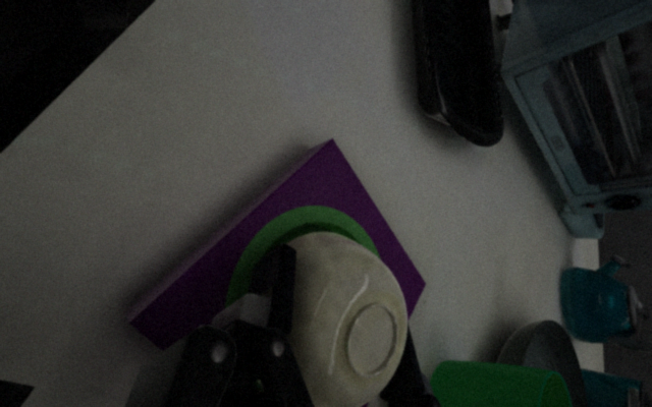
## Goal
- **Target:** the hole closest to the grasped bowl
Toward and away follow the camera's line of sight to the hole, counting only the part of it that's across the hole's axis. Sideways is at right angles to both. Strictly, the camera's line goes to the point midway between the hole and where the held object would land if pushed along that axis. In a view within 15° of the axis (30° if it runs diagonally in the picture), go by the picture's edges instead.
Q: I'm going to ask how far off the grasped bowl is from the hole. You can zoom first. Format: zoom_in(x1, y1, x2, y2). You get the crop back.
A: zoom_in(150, 57, 500, 407)
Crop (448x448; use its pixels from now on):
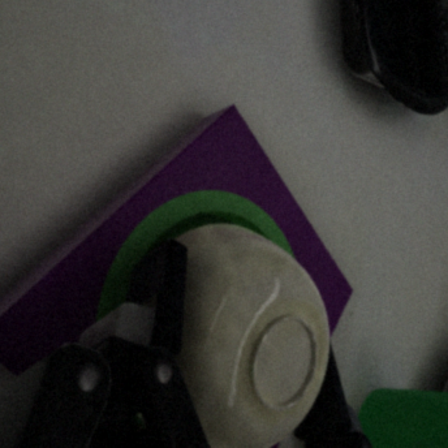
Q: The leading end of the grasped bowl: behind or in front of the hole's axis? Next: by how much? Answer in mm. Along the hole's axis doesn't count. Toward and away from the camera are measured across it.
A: in front, 4.2 mm
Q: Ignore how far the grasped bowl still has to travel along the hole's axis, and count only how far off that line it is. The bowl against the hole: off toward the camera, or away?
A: toward the camera
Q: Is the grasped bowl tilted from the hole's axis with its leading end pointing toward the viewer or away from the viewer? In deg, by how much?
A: away, 1 degree
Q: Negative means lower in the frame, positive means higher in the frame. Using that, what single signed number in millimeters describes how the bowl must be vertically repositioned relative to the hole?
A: +4.7 mm
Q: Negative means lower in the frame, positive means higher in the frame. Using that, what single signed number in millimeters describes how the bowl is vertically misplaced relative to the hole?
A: -4.7 mm
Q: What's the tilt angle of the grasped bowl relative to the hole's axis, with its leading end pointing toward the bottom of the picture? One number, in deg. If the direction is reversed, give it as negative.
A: -6
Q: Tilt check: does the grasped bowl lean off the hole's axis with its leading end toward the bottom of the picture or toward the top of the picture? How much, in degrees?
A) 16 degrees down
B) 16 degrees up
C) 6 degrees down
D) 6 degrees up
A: D
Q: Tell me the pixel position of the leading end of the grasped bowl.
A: (218, 328)
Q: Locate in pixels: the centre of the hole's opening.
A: (220, 315)
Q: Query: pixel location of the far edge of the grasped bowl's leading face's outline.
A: (288, 344)
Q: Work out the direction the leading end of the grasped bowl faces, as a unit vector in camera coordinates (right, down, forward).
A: [-0.59, 0.03, 0.81]
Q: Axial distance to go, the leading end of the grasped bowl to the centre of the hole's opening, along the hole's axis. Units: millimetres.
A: 5.6 mm
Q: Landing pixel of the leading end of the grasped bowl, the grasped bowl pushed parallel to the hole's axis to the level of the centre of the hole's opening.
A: (210, 325)
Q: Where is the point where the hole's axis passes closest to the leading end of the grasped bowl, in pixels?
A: (229, 317)
